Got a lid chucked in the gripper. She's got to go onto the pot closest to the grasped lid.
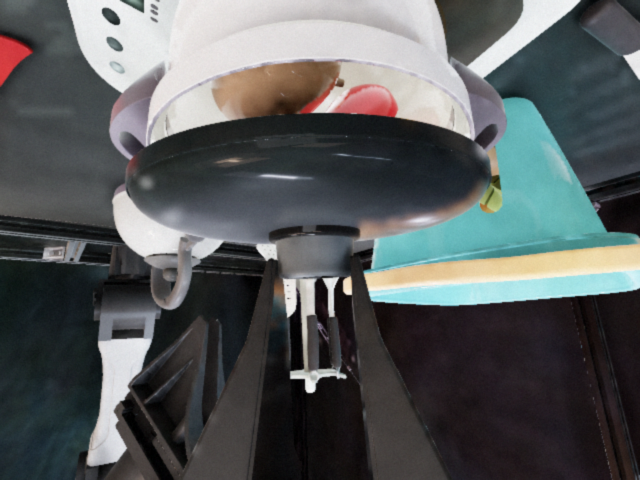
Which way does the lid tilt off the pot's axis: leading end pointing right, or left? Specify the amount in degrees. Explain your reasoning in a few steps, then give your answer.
Leading end at (311, 191)
30 mm back along its center line: (313, 273)
If it were straight, that would be at (314, 272)
The difference has a component of 0.5 px left
At about 2.86 px/mm, that's 0.5 / 2.86 = 0.2 mm
Its tail end leans asin(0.2 / 30) = 0° that way
Final answer: 0°
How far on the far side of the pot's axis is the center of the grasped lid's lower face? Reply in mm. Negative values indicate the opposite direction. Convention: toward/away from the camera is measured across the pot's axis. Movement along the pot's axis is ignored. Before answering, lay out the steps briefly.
Leading end at (311, 191), pot at (313, 172)
Gap along the axis ≈ 10.3 mm
Pushed straight on, it lands at (309, 165)
Its miss has a component of 6.9 px closer to the camera
Scale that way ≈ 1.2 px/mm
Offset = 6.9 / 1.2 = 5.8 mm
Final answer: -5.8
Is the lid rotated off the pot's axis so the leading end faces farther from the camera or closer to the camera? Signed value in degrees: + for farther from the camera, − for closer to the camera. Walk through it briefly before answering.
If it were straight, the lid would be seen about 67° from end-on
It's seen about 74° from end-on
Its tail end leans 74 - 67 = 7° farther from the camera, so its leading end points closer to the camera
Final answer: -7
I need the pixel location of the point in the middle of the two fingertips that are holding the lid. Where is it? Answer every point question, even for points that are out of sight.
(318, 262)
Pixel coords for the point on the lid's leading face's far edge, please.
(312, 222)
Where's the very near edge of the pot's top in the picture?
(309, 53)
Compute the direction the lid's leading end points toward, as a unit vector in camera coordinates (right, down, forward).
[-0.04, -0.99, 0.14]
